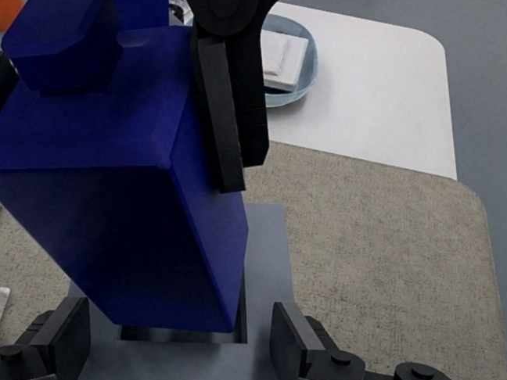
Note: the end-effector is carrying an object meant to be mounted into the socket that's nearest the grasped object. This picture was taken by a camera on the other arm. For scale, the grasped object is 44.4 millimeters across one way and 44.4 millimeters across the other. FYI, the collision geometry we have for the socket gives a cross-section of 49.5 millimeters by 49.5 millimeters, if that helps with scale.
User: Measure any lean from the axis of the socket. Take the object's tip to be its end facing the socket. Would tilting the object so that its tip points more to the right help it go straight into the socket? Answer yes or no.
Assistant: no
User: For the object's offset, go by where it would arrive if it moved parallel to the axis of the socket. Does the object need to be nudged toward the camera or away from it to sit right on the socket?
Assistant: Away from it
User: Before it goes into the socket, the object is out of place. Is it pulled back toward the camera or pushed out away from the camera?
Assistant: Pulled back
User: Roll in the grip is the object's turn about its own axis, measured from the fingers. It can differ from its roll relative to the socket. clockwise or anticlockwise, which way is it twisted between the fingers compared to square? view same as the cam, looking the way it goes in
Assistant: clockwise
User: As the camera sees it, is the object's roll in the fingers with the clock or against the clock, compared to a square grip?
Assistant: with the clock
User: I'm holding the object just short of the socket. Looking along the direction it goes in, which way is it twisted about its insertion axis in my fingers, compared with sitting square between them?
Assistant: Clockwise
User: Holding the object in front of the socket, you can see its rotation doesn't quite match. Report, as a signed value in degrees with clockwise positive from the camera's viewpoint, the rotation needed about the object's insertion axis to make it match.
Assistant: -9.4 degrees
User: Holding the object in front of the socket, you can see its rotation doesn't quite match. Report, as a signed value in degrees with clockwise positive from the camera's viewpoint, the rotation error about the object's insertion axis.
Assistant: +9.4 degrees
